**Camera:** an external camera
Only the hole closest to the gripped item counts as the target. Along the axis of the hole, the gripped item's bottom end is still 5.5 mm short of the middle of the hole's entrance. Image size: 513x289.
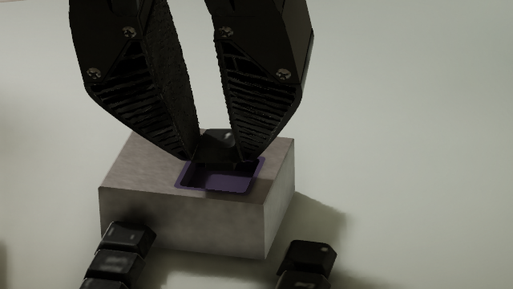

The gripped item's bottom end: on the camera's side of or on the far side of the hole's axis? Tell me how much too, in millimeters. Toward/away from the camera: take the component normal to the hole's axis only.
Camera's side, 4 mm
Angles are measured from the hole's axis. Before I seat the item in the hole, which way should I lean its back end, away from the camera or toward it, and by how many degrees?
Toward the camera, by 2 degrees.
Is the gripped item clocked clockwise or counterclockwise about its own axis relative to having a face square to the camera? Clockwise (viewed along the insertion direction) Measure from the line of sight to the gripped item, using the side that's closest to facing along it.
Clockwise
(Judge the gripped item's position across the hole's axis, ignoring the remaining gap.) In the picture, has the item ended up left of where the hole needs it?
No
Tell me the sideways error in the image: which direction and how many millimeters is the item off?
Right, 1 mm
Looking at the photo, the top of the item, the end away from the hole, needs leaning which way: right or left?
right
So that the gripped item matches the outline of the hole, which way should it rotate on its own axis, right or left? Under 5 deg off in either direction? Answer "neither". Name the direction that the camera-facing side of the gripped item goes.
neither
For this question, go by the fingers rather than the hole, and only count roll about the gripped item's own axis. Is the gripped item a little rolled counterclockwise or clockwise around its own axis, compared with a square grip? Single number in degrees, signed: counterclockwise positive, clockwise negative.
0
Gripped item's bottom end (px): [222, 163]
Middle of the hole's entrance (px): [220, 172]
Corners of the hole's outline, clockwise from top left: [196, 151], [260, 158], [244, 193], [178, 185]
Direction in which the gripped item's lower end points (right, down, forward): [0.11, 0.88, 0.47]
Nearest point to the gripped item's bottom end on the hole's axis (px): [219, 158]
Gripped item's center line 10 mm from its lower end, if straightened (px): [222, 139]
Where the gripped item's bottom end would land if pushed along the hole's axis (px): [223, 177]
